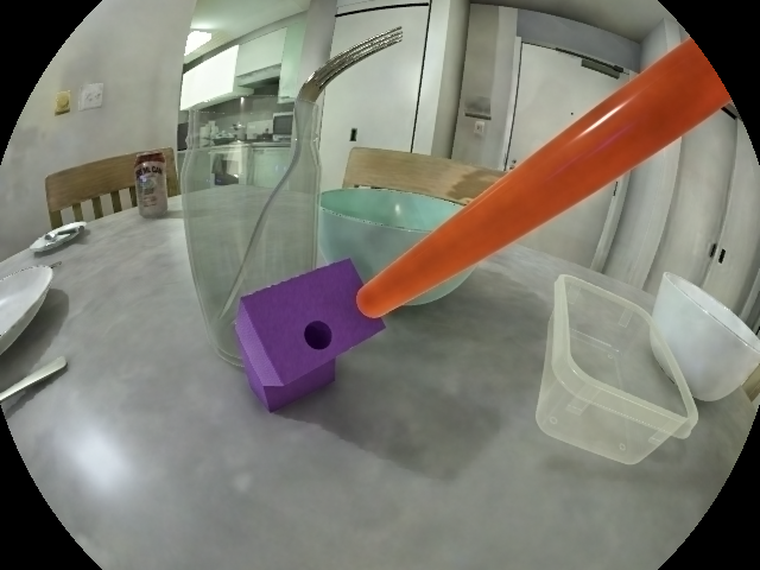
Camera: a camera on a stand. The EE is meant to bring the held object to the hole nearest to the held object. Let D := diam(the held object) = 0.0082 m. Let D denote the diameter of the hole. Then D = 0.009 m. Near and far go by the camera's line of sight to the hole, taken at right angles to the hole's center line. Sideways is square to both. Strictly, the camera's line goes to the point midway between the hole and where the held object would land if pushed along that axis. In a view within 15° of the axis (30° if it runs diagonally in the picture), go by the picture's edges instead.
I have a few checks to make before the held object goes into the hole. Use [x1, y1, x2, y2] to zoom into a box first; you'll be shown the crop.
[270, 240, 440, 410]
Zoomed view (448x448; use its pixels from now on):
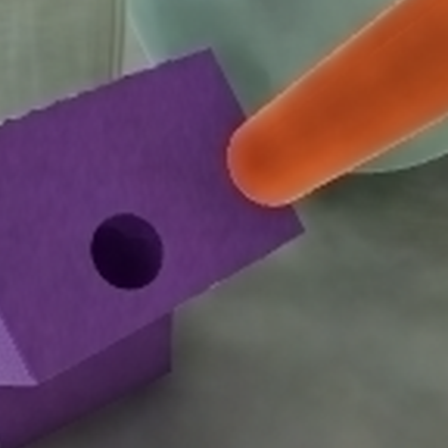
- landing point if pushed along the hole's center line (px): (167, 221)
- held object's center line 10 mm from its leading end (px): (325, 124)
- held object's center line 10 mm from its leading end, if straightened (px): (327, 127)
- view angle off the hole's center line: 21°
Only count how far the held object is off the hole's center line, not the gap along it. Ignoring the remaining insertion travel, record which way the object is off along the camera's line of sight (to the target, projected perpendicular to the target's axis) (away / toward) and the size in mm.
Away, 6 mm
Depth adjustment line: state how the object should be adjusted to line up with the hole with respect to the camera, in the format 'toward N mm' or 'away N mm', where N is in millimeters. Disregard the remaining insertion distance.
toward 6 mm
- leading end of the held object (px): (266, 163)
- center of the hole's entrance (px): (127, 251)
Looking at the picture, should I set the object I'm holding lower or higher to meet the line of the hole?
lower
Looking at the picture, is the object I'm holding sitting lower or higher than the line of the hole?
higher
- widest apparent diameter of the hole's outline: 78 px
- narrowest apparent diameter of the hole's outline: 71 px
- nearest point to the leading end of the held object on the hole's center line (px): (218, 200)
